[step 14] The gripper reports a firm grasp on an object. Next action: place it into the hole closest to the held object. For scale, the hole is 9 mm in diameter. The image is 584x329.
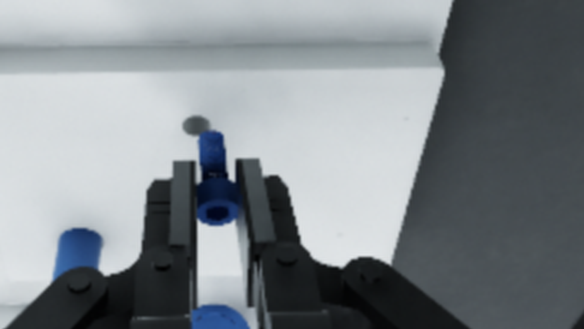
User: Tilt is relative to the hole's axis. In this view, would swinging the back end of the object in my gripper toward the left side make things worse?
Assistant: No
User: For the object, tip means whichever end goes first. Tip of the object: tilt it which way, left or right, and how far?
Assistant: 2.8° to the right
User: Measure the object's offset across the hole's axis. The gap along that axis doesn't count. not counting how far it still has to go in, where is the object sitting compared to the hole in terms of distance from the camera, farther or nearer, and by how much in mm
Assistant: nearer, 2.3 mm
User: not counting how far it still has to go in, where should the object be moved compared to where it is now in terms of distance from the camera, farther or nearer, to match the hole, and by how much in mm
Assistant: farther, 2.3 mm
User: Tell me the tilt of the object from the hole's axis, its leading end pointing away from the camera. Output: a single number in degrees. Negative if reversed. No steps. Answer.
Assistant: -3.0
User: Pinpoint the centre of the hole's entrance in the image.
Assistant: (196, 126)
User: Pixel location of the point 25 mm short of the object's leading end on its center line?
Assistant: (217, 204)
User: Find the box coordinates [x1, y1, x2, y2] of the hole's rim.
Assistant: [182, 116, 210, 136]
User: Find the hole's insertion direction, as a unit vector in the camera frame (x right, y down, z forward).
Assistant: [-0.03, -0.66, 0.75]
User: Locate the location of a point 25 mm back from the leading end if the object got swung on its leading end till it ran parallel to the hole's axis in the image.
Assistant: (212, 201)
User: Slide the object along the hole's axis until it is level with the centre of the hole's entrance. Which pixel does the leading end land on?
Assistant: (210, 120)
